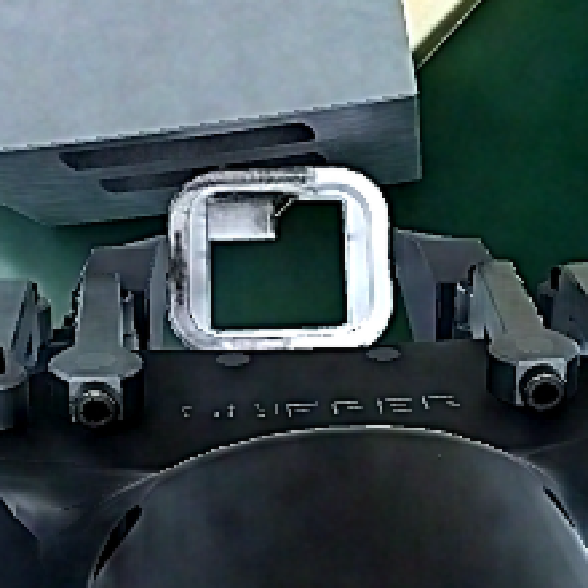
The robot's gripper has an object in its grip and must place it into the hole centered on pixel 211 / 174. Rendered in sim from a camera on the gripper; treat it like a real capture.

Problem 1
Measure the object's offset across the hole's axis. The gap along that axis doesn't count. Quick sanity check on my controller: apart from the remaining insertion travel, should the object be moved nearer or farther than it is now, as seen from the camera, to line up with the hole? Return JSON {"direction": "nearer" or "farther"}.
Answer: {"direction": "farther"}
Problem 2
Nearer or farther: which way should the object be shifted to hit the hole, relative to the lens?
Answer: Farther
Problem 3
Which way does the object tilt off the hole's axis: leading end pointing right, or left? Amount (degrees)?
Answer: 4.4° right
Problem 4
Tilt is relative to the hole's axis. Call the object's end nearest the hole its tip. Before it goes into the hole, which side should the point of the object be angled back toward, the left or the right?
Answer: It should be angled back toward the left.
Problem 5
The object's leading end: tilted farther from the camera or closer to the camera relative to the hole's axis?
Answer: closer
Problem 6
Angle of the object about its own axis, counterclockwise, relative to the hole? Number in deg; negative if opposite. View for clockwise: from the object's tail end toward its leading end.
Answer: -10.6
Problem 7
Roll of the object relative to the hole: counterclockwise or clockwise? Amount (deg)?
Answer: 10.6° clockwise
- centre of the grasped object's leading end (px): [276, 168]
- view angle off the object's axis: 79.4°
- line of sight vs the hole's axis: 77.2°
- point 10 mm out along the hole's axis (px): [215, 215]
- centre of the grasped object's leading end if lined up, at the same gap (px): [212, 185]
